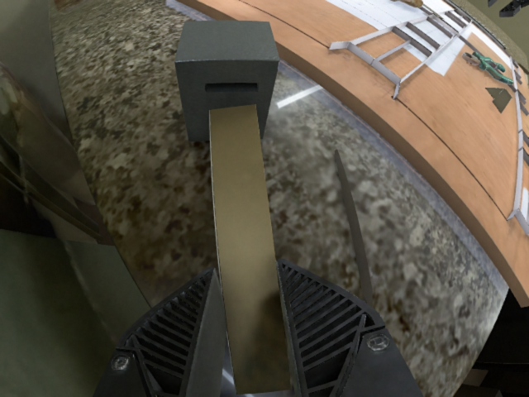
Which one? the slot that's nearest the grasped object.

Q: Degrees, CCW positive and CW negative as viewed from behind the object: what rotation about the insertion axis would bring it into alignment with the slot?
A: -8°
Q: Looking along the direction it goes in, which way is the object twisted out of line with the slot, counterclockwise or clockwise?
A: It's twisted 8° counterclockwise out of line.
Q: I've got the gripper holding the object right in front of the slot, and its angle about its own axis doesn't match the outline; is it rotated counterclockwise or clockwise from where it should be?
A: It's rotated 8° counterclockwise from where it should be.
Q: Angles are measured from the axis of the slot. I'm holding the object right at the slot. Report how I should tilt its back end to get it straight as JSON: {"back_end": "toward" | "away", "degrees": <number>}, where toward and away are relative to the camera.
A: {"back_end": "toward", "degrees": 7}
